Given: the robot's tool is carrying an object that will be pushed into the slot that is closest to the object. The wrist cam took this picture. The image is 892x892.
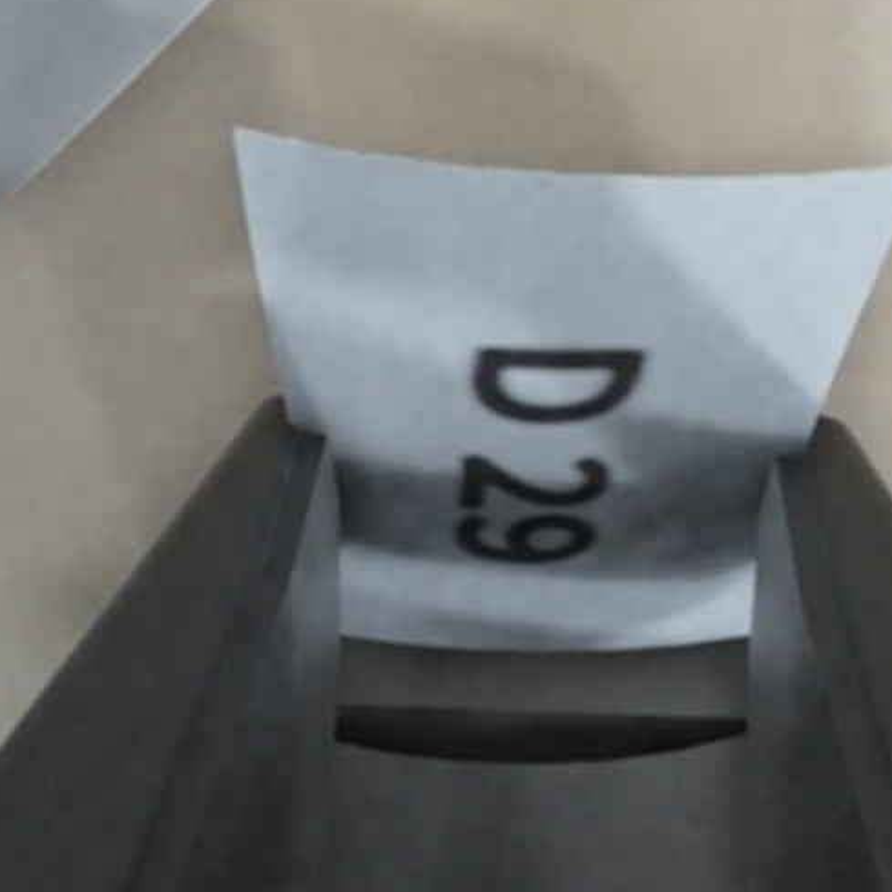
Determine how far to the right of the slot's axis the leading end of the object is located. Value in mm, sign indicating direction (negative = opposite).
0.9
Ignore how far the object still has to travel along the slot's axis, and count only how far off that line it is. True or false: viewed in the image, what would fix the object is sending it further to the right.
False
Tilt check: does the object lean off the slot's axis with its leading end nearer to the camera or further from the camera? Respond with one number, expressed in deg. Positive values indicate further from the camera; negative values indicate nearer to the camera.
1.3
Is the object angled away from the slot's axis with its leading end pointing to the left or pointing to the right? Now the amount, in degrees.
Left, 4.3 degrees
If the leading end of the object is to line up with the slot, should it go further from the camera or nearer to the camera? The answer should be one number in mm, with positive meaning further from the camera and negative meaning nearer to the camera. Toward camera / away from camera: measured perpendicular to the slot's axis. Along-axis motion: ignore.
-3.5
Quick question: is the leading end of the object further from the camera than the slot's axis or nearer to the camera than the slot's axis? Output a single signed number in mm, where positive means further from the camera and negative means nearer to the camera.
3.5
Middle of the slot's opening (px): (525, 737)
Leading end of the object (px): (536, 644)
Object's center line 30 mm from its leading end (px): (574, 299)
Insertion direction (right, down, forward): [0.08, 0.48, 0.87]
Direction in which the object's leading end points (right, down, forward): [0.01, 0.47, 0.88]
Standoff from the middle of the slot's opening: 1.7 mm
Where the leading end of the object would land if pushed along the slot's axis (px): (537, 658)
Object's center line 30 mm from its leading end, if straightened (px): (500, 287)
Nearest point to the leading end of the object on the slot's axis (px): (524, 724)
